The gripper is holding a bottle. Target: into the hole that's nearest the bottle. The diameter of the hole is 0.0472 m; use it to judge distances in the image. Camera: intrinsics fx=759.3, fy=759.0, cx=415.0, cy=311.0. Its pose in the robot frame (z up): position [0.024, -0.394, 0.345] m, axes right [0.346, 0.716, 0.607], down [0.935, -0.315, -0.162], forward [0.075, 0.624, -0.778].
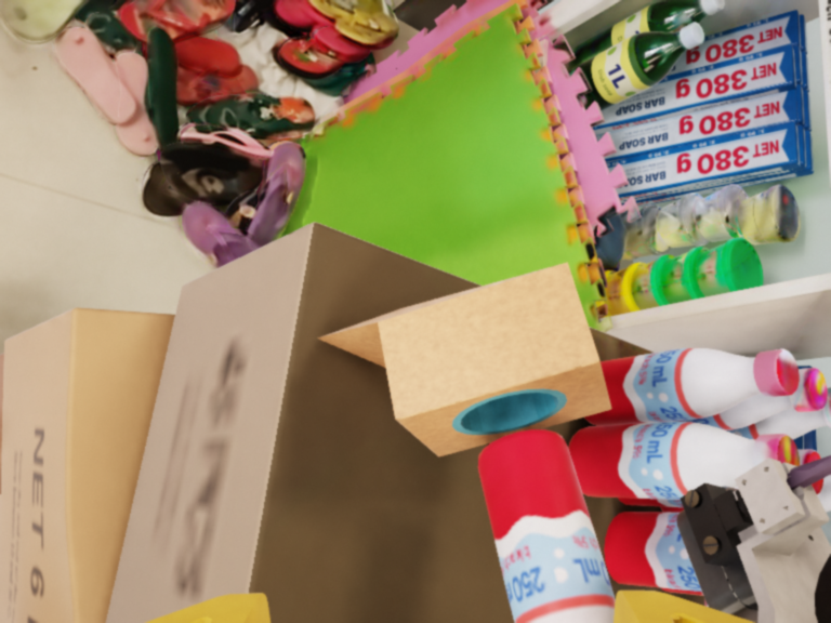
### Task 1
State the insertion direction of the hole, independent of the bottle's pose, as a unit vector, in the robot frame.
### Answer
[-0.84, 0.43, -0.33]
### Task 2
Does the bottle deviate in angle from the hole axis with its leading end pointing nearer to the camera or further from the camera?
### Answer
Further
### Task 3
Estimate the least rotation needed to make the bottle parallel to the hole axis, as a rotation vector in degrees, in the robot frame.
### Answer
[1, 7, 6]
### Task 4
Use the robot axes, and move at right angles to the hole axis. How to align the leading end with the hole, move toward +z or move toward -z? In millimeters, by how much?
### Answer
18 mm +z
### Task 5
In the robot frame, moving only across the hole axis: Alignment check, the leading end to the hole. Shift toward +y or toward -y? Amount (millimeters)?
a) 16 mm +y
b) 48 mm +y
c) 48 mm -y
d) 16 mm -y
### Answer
d
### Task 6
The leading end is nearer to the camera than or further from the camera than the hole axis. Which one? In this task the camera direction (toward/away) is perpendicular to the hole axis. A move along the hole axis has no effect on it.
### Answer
Further
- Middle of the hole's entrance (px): x=509, y=413
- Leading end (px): x=520, y=448
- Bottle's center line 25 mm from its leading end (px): x=532, y=494
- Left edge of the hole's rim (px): x=460, y=425
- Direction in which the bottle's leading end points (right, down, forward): [-0.16, -0.79, 0.60]
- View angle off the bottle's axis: 65°
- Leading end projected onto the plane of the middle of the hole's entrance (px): x=515, y=430
